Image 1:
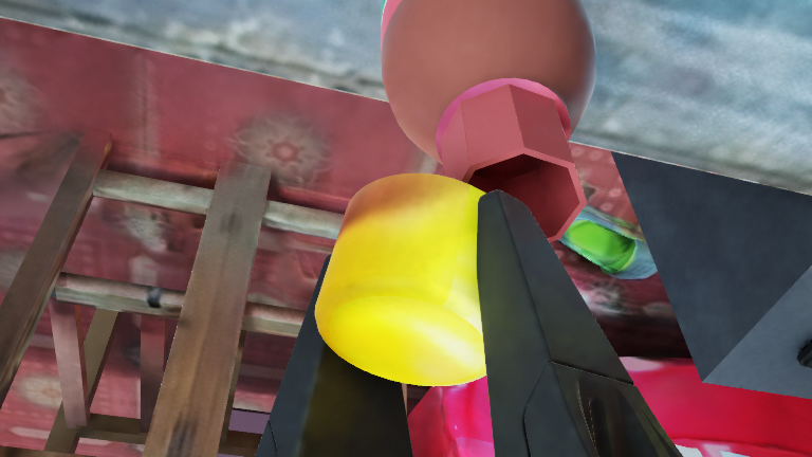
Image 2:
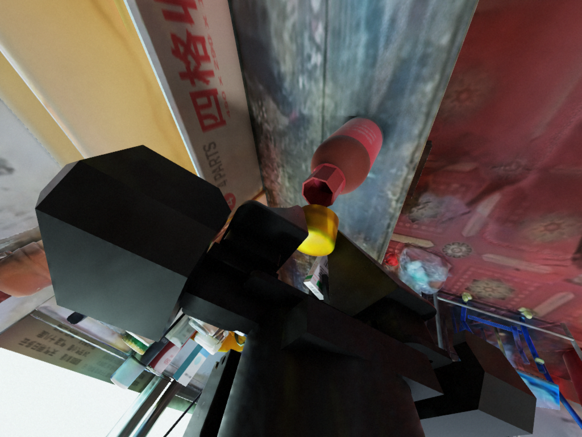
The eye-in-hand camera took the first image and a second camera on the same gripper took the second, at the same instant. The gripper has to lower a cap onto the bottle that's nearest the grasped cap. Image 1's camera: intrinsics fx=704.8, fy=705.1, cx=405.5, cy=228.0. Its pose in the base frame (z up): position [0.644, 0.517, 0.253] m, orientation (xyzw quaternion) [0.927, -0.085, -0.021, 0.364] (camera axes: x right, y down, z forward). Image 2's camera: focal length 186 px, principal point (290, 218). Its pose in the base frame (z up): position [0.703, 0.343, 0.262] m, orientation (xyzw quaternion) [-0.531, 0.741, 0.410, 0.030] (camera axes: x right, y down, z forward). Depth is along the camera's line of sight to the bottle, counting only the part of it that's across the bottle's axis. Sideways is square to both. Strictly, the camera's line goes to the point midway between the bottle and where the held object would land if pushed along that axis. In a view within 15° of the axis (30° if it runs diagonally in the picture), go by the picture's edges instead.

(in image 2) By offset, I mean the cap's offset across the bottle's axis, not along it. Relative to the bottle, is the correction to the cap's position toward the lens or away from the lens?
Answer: Toward the lens

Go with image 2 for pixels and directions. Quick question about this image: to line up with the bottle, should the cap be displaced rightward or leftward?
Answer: It should be displaced leftward.

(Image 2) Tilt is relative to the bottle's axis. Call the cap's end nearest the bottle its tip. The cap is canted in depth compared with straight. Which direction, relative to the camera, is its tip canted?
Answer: Toward the camera

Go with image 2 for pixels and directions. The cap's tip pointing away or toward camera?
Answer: toward

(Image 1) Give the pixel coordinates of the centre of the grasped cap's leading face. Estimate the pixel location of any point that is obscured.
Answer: (432, 227)

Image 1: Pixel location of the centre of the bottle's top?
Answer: (517, 204)

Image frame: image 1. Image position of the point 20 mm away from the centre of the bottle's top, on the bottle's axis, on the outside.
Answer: (532, 275)

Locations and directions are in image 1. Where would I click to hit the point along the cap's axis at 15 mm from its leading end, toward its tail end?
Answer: (418, 289)

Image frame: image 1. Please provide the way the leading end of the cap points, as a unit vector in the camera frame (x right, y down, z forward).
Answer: [0.18, -0.76, 0.63]

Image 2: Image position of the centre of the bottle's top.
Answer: (317, 193)

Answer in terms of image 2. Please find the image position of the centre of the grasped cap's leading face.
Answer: (317, 217)

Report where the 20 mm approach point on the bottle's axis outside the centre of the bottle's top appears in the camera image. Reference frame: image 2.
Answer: (306, 207)

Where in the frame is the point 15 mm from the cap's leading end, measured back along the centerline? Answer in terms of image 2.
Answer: (313, 232)

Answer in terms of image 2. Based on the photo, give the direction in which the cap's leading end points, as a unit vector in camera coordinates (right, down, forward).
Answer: [0.29, -0.73, 0.61]

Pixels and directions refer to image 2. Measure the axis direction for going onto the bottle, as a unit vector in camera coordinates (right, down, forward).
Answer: [0.48, -0.58, 0.66]

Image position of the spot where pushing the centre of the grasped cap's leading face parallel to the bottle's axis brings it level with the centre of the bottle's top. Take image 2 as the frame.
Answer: (321, 212)

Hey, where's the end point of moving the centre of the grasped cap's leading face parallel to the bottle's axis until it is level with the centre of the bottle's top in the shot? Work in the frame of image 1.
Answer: (430, 202)

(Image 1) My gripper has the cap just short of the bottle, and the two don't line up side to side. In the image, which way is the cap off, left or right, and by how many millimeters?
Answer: Left, 17.5 mm

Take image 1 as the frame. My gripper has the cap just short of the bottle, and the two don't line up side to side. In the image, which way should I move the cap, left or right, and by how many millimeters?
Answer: Right, 17.5 mm
